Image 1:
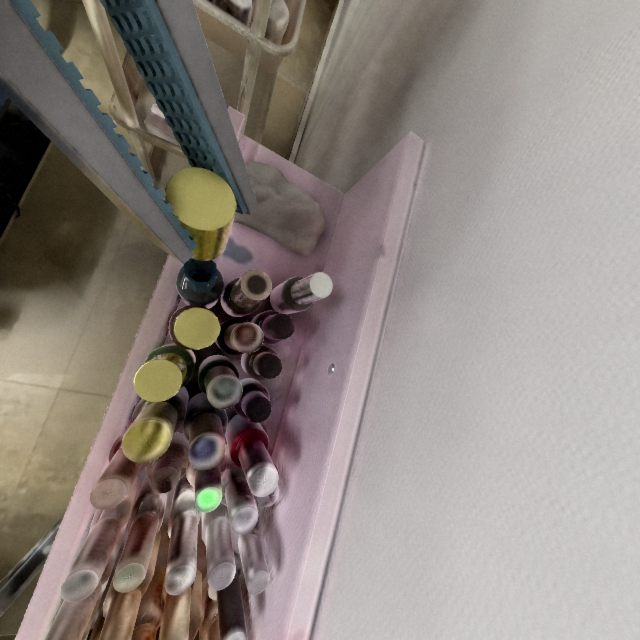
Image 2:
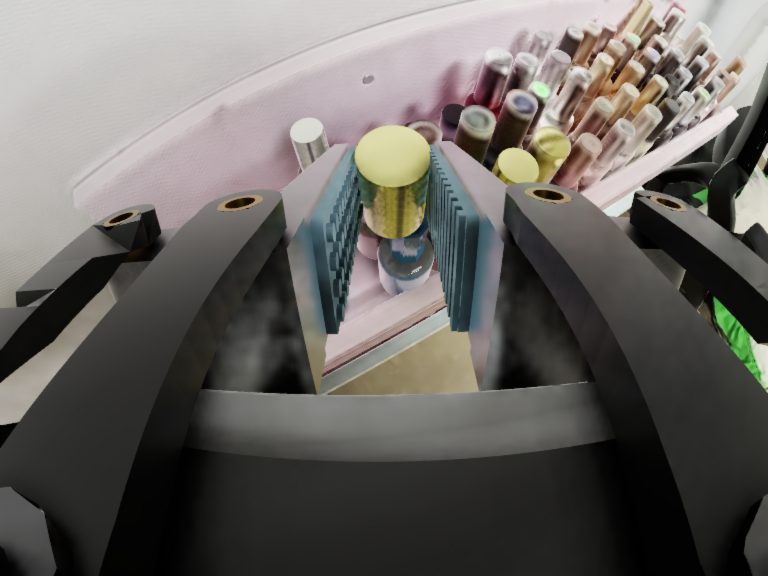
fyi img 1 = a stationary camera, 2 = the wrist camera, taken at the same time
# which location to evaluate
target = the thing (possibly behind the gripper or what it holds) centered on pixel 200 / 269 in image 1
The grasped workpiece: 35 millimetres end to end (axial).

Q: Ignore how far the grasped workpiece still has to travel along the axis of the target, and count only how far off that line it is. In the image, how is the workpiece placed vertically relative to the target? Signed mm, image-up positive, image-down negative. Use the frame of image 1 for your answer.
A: +9 mm
